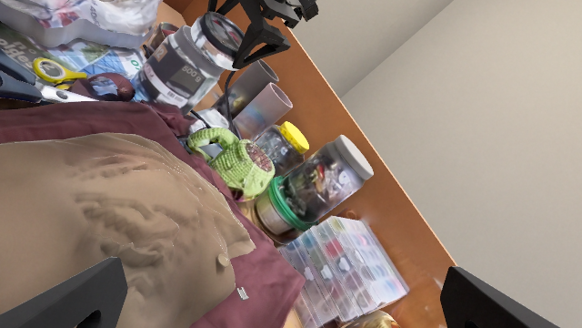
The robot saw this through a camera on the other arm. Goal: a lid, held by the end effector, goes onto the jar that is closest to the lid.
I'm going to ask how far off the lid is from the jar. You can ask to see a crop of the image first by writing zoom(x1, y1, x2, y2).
zoom(170, 10, 270, 110)
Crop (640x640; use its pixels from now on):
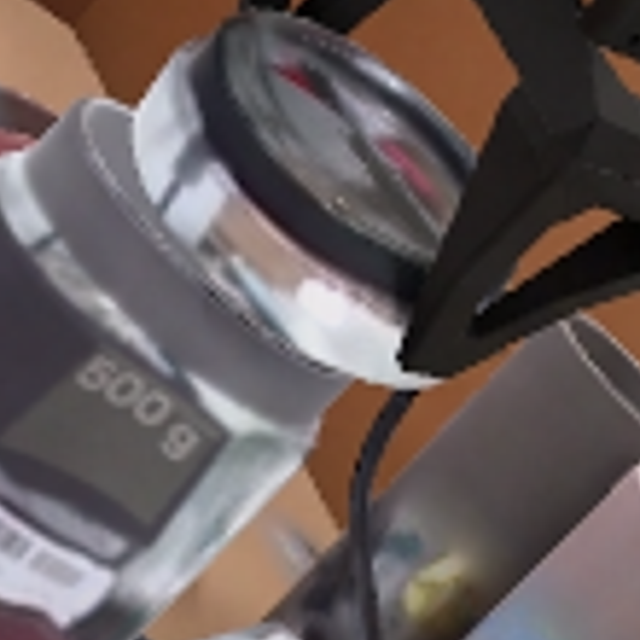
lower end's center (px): [305, 239]
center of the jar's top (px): [226, 236]
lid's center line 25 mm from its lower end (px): [369, 156]
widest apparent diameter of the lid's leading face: 412 px
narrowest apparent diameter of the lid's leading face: 177 px
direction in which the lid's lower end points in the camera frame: [-0.66, 0.54, 0.53]
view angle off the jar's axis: 75°
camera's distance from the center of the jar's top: 53.0 cm
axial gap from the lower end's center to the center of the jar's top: 13.4 mm
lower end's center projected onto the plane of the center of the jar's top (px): [265, 283]
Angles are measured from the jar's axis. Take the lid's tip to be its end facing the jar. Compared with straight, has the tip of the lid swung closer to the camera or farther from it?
farther
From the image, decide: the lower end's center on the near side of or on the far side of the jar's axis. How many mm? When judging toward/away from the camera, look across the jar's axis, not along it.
Unclear from this view: probably between 13.0 mm to the near side and 7.0 mm to the far side. A closer look or another angle would help.
